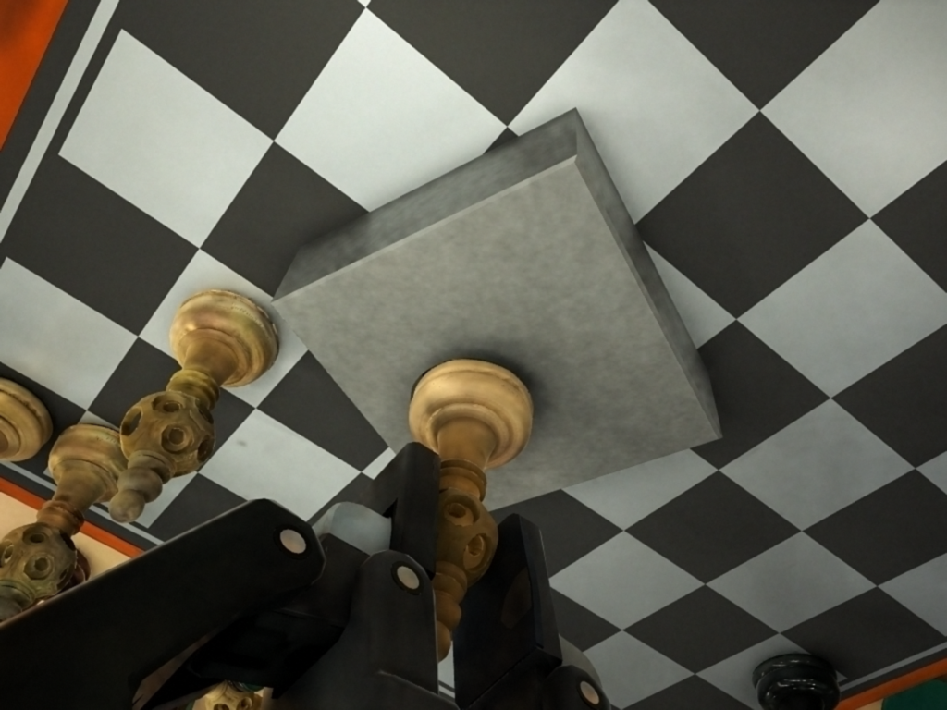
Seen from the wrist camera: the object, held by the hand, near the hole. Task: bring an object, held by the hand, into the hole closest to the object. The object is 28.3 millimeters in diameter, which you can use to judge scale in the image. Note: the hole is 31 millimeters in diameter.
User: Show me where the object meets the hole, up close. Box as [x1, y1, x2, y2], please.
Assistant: [260, 160, 800, 700]
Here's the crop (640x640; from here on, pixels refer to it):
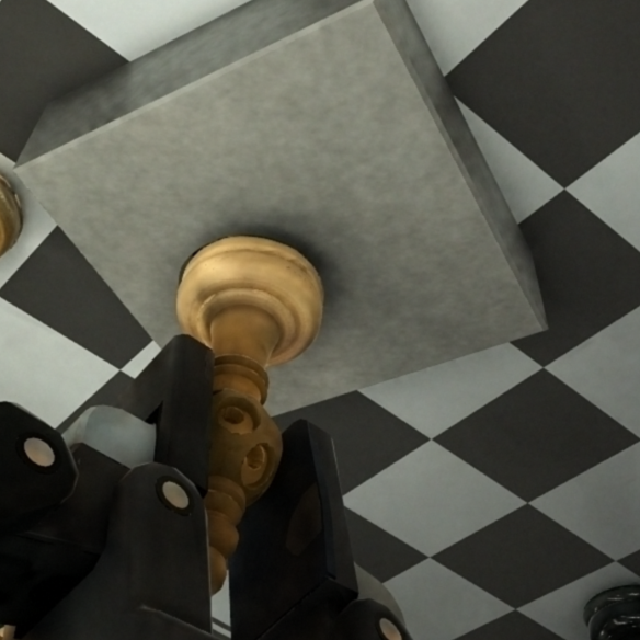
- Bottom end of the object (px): (252, 289)
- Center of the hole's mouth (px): (250, 293)
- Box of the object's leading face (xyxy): [183, 232, 323, 340]
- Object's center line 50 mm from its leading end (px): (220, 492)
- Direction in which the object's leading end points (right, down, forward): [0.10, -0.59, 0.80]
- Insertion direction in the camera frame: [0.09, -0.60, 0.79]
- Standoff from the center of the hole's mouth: 8.1 mm
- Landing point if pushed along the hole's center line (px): (256, 263)
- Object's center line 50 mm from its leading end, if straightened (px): (223, 496)
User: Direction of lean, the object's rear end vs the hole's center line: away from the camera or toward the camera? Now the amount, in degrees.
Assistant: Toward, 1 degree
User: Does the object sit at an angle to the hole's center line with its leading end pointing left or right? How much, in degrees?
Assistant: 0 degrees
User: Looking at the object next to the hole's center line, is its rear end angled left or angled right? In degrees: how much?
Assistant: 0 degrees
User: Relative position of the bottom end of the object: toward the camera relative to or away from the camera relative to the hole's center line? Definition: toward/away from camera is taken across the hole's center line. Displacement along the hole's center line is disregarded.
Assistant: Toward
